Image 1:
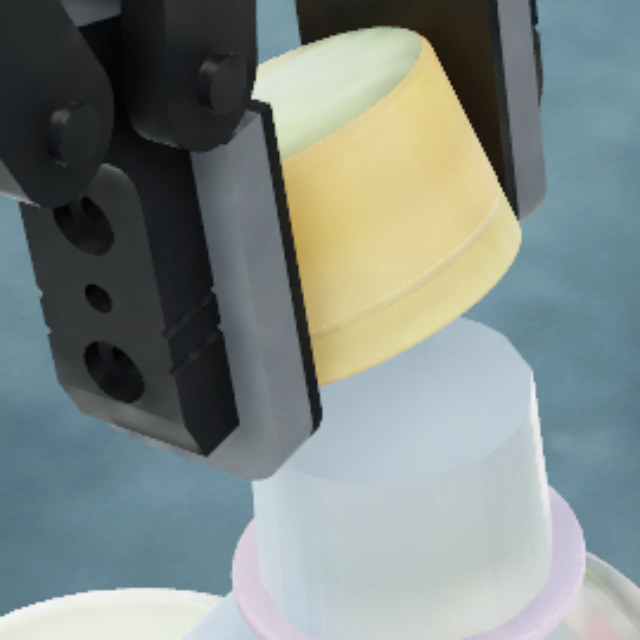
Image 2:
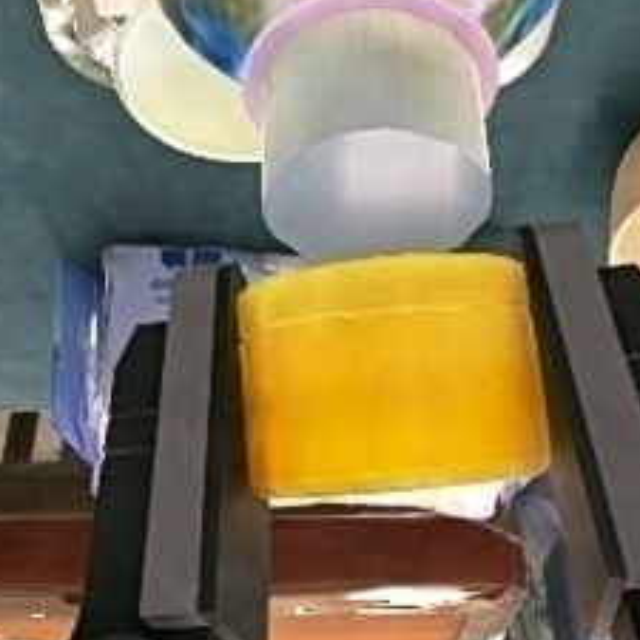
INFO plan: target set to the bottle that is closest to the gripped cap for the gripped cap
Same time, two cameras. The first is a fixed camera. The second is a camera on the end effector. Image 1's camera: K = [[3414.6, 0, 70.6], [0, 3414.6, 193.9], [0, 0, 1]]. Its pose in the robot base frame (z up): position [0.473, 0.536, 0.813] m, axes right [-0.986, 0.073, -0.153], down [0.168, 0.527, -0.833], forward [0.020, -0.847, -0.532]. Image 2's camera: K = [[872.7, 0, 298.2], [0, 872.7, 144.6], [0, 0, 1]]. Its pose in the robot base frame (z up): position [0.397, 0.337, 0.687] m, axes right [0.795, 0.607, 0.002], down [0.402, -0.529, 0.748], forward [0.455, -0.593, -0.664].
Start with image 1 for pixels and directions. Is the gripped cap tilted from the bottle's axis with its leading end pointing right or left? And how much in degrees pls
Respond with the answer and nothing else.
right, 18°
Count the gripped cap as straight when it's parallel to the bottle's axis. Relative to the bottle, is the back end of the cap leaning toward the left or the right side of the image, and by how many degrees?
Toward the left side, 18 degrees
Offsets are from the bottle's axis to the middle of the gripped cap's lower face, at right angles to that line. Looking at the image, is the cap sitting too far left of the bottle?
Yes
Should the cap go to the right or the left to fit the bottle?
It should go to the right.
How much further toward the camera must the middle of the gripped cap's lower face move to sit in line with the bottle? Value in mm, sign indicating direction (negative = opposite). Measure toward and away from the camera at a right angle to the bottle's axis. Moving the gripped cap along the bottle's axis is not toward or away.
2
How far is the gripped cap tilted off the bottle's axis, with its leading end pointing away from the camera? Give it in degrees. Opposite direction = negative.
-14
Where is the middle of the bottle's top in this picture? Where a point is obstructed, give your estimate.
(389, 394)
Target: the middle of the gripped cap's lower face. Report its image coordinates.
(363, 304)
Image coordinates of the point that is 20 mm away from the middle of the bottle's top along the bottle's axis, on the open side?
(367, 217)
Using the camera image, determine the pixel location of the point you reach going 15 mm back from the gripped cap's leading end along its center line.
(293, 166)
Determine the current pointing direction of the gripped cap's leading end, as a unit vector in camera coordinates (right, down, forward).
[0.45, 0.85, 0.27]
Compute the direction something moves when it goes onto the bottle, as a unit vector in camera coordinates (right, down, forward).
[0.15, 0.83, 0.53]
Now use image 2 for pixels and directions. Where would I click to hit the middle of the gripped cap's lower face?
(379, 284)
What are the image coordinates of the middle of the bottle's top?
(376, 207)
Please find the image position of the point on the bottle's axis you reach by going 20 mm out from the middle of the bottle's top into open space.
(388, 361)
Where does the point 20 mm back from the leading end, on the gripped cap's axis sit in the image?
(402, 473)
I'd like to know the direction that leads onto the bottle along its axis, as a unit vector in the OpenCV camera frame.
[0.00, -0.75, 0.66]
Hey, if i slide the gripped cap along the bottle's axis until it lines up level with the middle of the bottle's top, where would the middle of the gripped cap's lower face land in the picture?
(374, 217)
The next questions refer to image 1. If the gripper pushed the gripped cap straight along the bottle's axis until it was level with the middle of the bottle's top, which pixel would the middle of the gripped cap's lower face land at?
(374, 386)
